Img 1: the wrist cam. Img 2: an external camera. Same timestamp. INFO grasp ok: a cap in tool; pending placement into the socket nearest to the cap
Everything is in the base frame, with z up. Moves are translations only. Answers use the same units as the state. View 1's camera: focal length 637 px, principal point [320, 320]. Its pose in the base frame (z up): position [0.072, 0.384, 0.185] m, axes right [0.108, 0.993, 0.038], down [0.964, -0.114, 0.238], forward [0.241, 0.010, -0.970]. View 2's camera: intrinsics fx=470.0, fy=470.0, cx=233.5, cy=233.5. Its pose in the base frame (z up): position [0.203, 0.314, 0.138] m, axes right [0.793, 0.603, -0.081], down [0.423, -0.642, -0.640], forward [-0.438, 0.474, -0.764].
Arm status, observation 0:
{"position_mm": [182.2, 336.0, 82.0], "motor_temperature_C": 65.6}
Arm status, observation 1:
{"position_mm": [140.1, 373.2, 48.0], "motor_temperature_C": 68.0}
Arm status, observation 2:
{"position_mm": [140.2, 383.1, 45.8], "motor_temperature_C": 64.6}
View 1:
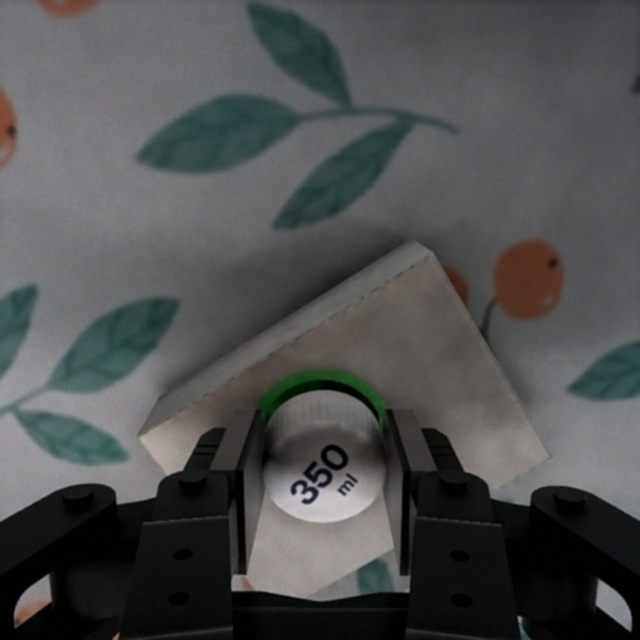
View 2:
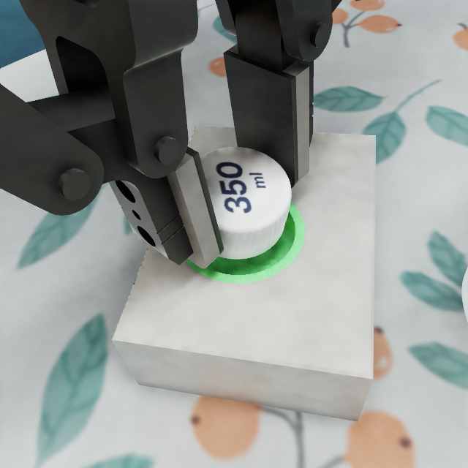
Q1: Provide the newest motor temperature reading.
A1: 64.6 C
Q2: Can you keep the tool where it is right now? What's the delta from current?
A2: [0.0, 0.0, 0.0]
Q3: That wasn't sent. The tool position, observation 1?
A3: [140.1, 373.2, 48.0]
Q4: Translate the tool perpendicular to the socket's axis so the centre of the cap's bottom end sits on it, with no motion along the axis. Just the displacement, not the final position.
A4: [2.0, -0.2, 0.0]
